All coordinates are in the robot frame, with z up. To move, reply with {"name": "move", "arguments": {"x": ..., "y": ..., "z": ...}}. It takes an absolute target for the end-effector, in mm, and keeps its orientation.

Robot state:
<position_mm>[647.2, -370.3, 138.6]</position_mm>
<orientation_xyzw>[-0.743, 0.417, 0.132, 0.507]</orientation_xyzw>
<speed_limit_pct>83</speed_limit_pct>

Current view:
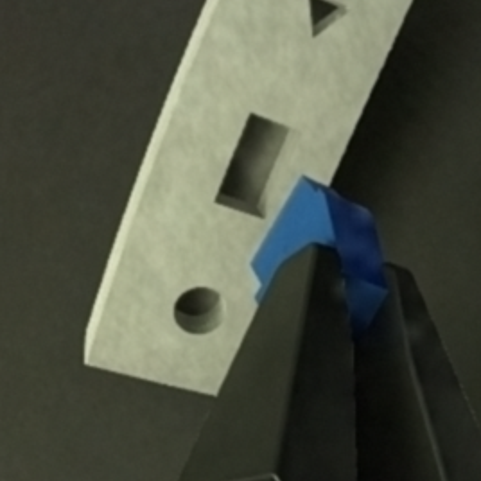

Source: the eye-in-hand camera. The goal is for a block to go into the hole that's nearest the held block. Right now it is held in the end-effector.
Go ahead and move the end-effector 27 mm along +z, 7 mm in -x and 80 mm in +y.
{"name": "move", "arguments": {"x": 640.2, "y": -290.3, "z": 165.6}}
